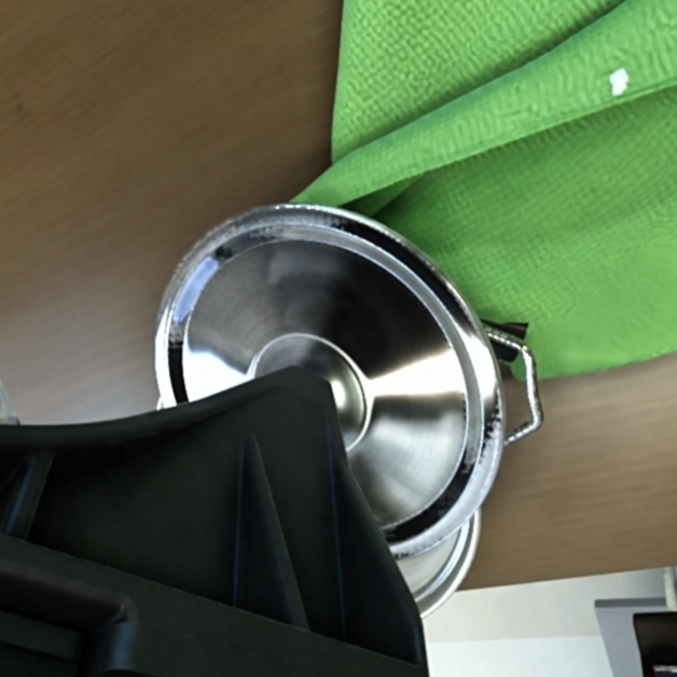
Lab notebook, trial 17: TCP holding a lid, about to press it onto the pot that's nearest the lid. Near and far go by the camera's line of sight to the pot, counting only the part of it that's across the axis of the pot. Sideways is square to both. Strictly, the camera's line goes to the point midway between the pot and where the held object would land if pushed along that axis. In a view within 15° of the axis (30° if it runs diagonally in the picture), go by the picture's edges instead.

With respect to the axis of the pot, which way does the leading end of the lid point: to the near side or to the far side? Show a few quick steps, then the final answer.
If it were straight, the lid would be seen about 33° from end-on
It's seen about 36° from end-on
Its tail end leans 36 - 33 = 3° to the far side, so its leading end points to the near side
Answer: near side

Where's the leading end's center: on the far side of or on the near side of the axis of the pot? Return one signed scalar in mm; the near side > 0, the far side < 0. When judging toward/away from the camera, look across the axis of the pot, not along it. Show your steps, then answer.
Leading end at (313, 392), pot at (302, 484)
Gap along the axis ≈ 4.6 mm
Pushed straight on, it lands at (320, 385)
Its miss has a component of 84.9 px to the near side
Scale that way ≈ 3.02 px/mm
Offset = 84.9 / 3.02 = 28.1 mm
Answer: +28.1

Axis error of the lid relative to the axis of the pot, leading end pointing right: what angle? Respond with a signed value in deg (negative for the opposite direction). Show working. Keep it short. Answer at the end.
Leading end at (313, 392)
10 mm back along its center line: (295, 408)
If it were straight, that would be at (297, 407)
The difference has a component of 1.5 px left
At about 4.08 px/mm, that's 1.5 / 4.08 = 0.4 mm
Its tail end leans asin(0.4 / 10) = 2° that way, so its leading end points right
Answer: +2

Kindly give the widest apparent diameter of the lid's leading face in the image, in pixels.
387

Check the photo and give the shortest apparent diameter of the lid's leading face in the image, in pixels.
314

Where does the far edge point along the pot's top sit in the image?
(216, 577)

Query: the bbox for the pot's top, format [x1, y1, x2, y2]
[153, 314, 481, 635]

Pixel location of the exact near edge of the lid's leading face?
(429, 254)

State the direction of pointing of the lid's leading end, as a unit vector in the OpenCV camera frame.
[0.44, -0.30, 0.85]

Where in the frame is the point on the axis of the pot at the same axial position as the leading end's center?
(295, 492)
